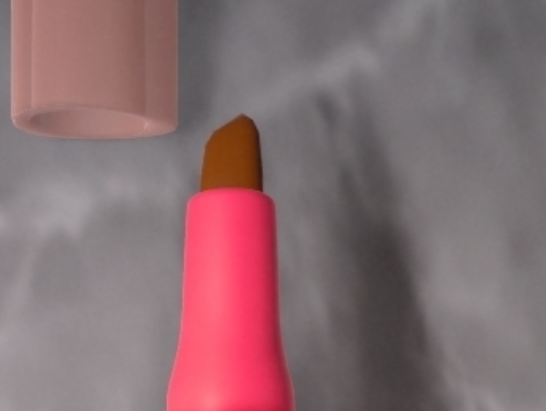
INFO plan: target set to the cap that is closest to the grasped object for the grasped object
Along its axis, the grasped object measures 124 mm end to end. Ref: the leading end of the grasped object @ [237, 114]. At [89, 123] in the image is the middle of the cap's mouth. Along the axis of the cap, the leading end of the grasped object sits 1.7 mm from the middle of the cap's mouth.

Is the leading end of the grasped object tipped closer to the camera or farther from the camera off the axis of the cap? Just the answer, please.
farther
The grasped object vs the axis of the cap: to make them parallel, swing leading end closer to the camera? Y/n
yes
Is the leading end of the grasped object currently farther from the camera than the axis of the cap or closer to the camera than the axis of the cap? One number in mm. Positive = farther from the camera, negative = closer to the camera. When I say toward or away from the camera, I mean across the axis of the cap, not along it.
-14
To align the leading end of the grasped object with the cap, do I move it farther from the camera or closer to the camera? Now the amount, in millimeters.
farther, 14 mm
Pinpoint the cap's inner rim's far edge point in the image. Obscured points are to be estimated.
[92, 135]
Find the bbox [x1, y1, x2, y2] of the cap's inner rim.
[32, 110, 145, 135]
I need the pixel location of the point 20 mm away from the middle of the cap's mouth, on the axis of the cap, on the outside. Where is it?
[89, 342]
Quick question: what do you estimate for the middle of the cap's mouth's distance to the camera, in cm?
11.8 cm
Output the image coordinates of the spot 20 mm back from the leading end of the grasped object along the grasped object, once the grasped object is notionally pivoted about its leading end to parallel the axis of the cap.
[232, 361]
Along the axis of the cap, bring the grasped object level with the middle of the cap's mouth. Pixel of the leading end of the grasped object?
[237, 92]
